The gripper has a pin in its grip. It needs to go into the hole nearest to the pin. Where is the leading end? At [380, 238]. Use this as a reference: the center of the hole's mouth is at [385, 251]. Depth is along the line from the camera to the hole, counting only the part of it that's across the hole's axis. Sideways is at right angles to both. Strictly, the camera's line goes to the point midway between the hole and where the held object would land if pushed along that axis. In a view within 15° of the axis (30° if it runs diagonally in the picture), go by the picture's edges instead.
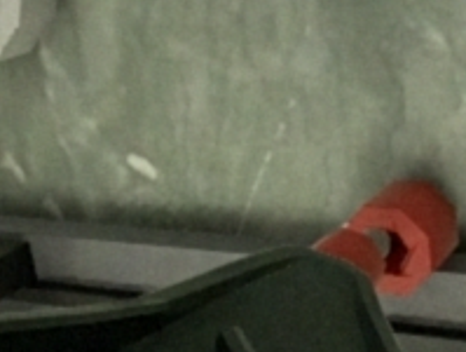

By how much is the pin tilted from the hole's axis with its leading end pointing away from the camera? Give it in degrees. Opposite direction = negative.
4
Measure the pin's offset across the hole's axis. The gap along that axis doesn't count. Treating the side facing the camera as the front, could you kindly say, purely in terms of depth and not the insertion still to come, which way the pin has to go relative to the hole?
Toward the back
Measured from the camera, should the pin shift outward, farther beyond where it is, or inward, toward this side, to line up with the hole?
Outward
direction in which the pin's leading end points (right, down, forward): [0.39, -0.26, 0.88]
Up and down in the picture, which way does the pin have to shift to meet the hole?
Down
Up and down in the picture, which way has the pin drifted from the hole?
Up
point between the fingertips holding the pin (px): [231, 294]
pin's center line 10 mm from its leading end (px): [358, 257]
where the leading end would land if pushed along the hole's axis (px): [392, 227]
